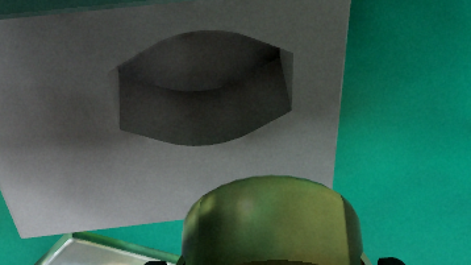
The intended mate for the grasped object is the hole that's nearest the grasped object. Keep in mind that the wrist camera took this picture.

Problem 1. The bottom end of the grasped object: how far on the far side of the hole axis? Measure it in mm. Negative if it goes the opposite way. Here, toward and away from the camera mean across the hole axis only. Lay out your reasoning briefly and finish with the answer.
Leading end at (270, 216), hole at (204, 92)
Gap along the axis ≈ 24.0 mm
Pushed straight in, it lands at (250, 98)
Its miss has a component of 13.0 px further from the camera
Scale that way ≈ 3.94 px/mm
Offset = 13.0 / 3.94 = 3.3 mm
Answer: 3.3
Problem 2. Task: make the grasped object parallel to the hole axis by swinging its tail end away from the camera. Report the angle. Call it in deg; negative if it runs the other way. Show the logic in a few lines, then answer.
If it were straight, the grasped object would be seen about 57° from end-on
It's seen about 58° from end-on
Its tail end leans 58 - 57 = 1° further from the camera, so its leading end points nearer to the camera
Answer: -1
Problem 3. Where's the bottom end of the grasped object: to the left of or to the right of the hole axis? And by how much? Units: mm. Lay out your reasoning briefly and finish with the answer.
Leading end at (270, 216), hole at (204, 92)
Gap along the axis ≈ 24.0 mm
Pushed straight in, it lands at (250, 98)
Its miss has a component of 44.9 px to the right
Scale that way ≈ 5.87 px/mm
Offset = 44.9 / 5.87 = 7.6 mm
Answer: Right, 7.6 mm
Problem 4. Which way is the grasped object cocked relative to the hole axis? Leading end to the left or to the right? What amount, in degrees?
Right, 7 deg
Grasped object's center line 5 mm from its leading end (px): (271, 246)
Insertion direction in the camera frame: [-0.13, -0.72, 0.68]
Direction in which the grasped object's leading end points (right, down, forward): [-0.01, -0.74, 0.67]
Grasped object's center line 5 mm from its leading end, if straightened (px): (275, 245)
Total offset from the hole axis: 8.3 mm
